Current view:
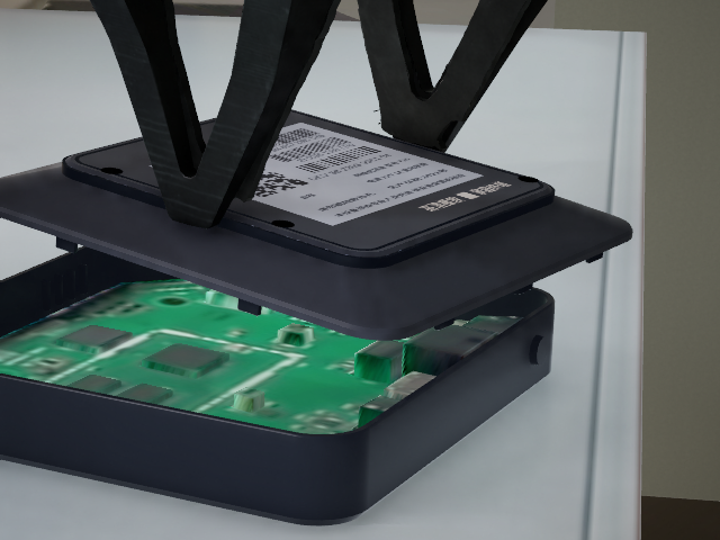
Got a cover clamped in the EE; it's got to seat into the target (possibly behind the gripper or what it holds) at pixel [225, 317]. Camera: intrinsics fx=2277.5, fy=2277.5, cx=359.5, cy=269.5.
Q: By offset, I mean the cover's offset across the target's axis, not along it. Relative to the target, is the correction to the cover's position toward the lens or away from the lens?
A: Toward the lens
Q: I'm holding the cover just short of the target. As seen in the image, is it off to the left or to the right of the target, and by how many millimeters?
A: To the right, 17.0 mm
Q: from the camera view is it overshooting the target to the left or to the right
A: to the right
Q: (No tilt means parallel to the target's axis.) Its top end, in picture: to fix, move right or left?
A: left
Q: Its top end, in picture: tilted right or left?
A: right
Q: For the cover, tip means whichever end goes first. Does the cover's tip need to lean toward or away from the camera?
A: It needs to lean toward the camera.
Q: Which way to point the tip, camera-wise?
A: Toward the camera.
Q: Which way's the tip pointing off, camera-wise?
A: Away from the camera.
